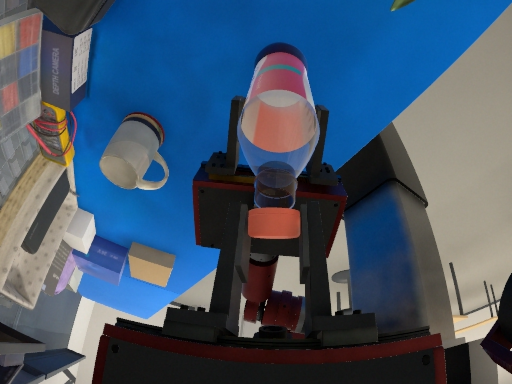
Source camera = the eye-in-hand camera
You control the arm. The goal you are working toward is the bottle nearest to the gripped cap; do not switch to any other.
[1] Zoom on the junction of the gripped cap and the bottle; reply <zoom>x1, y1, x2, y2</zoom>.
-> <zoom>220, 140, 330, 250</zoom>
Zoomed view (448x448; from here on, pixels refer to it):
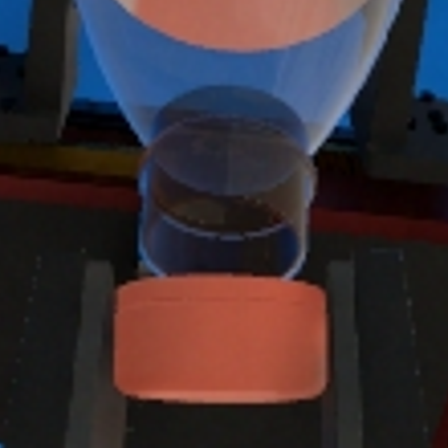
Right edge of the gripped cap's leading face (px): [325, 292]
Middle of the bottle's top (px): [222, 249]
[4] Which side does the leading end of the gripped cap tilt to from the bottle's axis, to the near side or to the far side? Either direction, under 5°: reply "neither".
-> Near side
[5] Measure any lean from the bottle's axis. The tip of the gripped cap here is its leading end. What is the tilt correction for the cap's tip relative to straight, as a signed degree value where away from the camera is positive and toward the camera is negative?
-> +26°
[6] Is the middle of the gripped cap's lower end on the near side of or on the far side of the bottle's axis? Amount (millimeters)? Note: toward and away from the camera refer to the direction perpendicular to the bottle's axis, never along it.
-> Near side, 4.3 mm
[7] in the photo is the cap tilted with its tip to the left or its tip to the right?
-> left
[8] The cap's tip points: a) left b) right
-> a
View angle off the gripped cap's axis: 81°
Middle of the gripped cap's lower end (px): [221, 291]
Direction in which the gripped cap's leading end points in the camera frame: [0.03, -0.97, 0.24]
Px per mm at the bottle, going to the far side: 4.0
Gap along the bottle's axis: 10.9 mm
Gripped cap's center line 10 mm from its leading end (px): [220, 361]
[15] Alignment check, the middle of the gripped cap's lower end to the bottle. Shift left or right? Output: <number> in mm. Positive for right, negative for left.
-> -0.1
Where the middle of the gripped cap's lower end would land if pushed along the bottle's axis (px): [224, 231]
